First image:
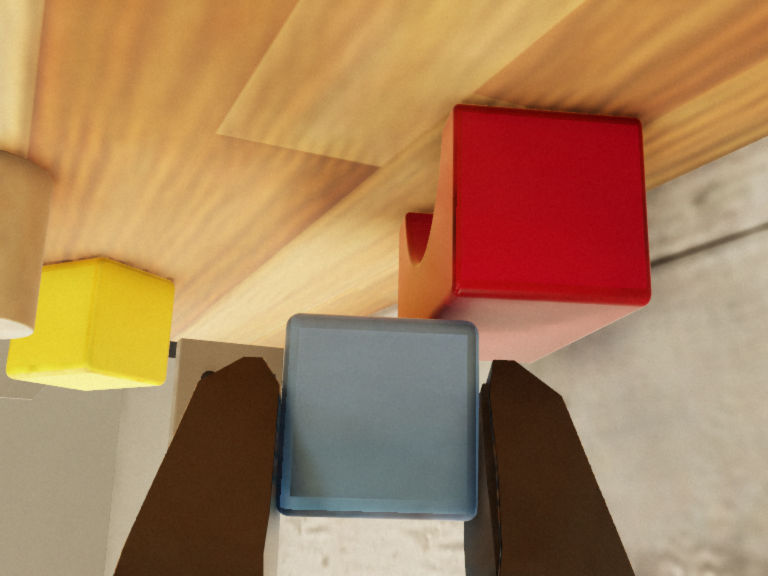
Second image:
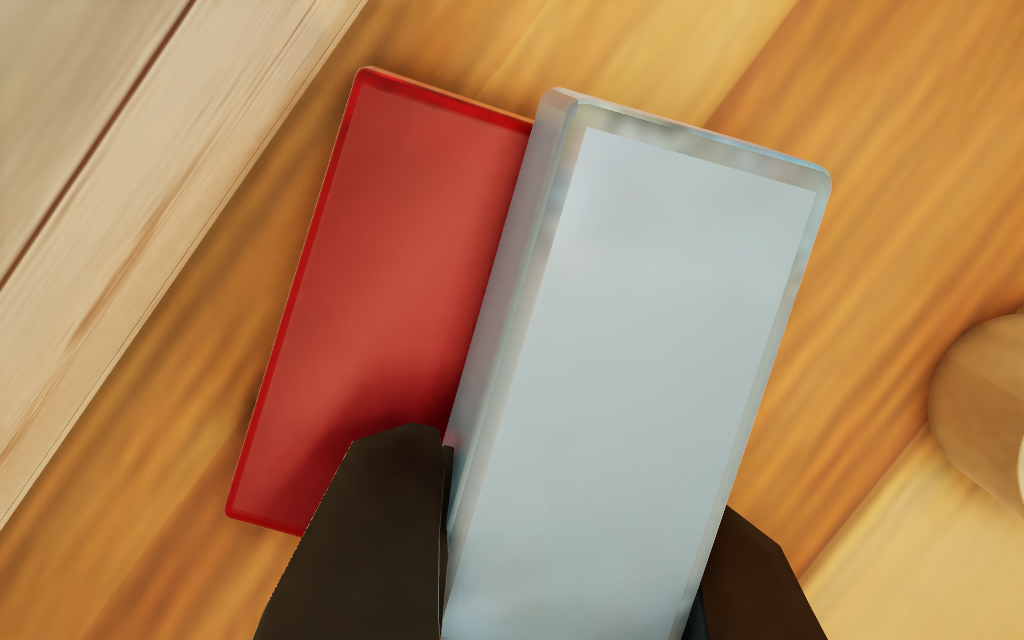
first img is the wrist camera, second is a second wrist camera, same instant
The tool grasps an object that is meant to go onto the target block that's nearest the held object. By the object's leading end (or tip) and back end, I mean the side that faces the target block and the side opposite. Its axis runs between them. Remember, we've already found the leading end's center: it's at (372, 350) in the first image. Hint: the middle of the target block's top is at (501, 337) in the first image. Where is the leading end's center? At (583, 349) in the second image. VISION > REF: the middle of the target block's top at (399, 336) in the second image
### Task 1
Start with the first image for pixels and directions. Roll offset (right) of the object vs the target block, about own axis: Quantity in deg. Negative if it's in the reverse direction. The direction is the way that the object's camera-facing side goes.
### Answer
-3

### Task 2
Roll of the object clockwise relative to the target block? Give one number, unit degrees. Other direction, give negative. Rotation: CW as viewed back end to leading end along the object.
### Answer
-3
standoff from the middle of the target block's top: 0.002 m
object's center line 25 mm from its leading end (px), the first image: (367, 494)
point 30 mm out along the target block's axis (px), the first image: (503, 514)
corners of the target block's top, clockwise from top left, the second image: (354, 67), (588, 146), (439, 581), (217, 519)
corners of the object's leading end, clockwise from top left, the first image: (286, 309), (480, 318), (428, 378), (298, 372)
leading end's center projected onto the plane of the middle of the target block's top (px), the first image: (372, 338)
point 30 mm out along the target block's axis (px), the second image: (395, 404)
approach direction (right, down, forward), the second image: [-0.08, -0.21, 0.97]
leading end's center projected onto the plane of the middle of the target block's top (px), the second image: (580, 344)

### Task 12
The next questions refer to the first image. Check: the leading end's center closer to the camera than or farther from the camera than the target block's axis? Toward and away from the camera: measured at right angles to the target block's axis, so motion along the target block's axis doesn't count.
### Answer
farther
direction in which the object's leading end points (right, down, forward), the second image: [-0.09, -0.22, 0.97]

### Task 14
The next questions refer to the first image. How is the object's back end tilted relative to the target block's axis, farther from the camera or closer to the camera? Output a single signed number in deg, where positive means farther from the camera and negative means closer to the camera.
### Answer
0
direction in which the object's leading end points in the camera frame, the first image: [0.03, -0.97, 0.26]

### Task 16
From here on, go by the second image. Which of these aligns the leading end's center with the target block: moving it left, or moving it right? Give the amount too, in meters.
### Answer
left, 0.023 m

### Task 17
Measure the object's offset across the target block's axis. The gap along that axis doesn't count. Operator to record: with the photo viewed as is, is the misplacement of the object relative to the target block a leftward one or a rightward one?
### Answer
Rightward

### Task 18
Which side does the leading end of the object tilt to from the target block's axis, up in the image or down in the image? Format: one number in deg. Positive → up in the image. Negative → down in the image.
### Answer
0

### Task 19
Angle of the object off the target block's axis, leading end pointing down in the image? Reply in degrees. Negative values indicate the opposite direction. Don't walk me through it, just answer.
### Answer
0
